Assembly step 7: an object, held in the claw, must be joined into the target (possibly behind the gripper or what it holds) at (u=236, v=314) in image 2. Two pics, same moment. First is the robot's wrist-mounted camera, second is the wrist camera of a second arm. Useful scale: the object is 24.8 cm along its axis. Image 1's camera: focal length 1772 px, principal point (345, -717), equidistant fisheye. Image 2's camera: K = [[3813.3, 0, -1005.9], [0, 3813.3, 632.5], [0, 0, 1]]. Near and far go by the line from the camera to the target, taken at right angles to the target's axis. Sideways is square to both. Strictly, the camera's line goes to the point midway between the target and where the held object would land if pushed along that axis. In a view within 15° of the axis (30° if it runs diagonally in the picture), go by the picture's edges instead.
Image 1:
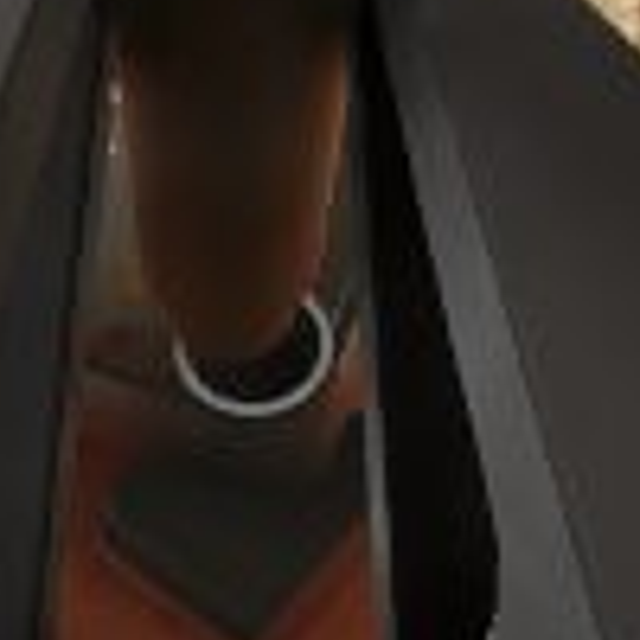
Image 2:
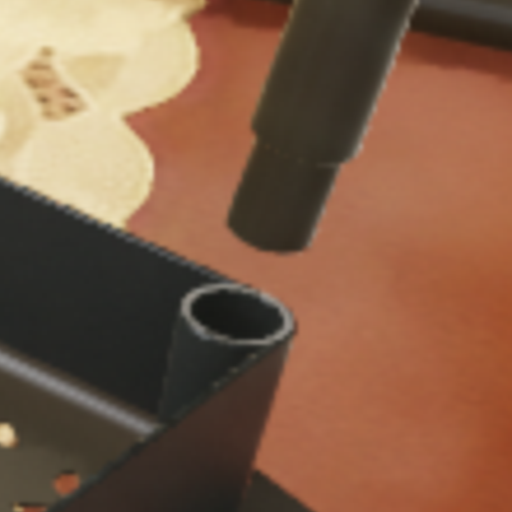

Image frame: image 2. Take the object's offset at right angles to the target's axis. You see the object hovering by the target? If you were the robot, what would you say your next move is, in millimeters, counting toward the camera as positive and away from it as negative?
-1.6 mm

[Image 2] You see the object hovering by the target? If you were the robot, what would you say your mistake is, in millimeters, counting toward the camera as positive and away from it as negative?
+1.6 mm

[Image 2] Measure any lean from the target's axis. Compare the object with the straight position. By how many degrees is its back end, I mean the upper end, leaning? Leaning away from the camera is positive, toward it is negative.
+4°

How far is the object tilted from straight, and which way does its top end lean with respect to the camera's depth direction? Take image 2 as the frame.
4 degrees, top end away from the camera

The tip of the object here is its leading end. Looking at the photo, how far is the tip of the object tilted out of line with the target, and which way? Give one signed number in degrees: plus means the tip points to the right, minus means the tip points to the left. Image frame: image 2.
-6°

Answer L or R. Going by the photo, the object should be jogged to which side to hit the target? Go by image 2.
L

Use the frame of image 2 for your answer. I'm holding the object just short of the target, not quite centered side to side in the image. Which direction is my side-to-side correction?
Leftward.
